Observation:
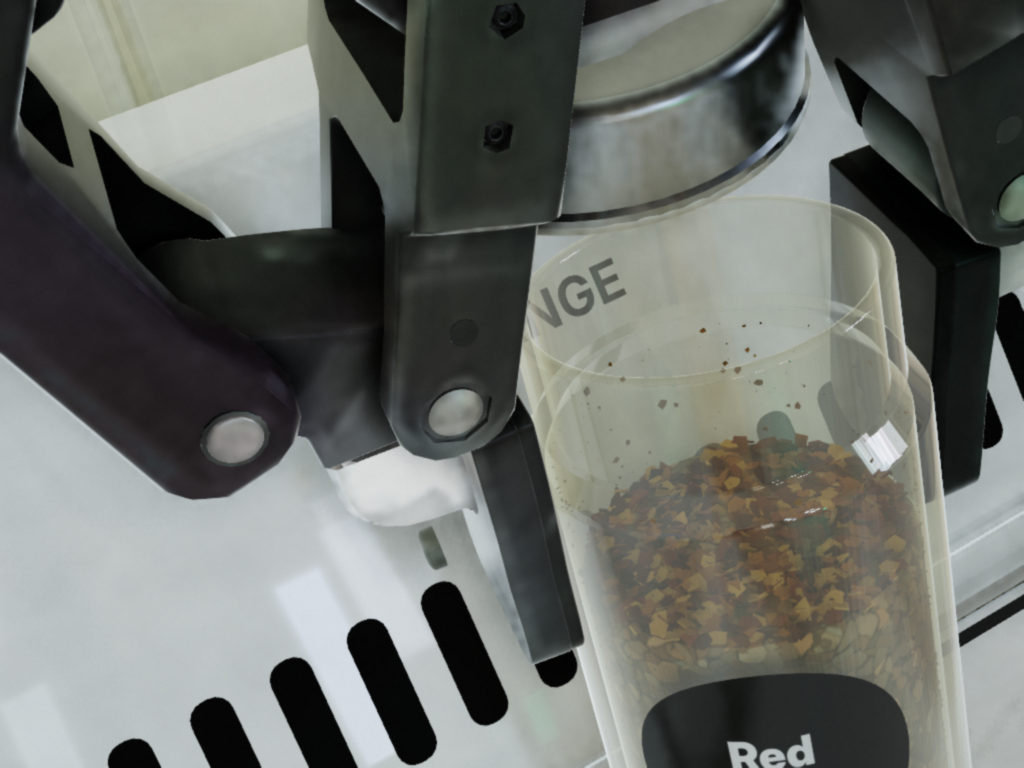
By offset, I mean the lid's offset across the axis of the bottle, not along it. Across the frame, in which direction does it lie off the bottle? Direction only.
left

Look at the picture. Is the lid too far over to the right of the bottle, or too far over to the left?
left

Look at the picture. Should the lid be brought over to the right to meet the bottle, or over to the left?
right

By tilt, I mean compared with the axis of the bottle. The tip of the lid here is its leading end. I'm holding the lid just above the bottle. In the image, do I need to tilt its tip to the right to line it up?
Yes

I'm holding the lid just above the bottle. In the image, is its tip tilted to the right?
No

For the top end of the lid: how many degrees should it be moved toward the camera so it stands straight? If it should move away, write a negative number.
-14°

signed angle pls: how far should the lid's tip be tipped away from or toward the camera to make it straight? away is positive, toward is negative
-14°

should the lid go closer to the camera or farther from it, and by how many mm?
closer to the camera, 19.2 mm

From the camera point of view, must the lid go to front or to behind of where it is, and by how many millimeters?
To front, 19.2 mm
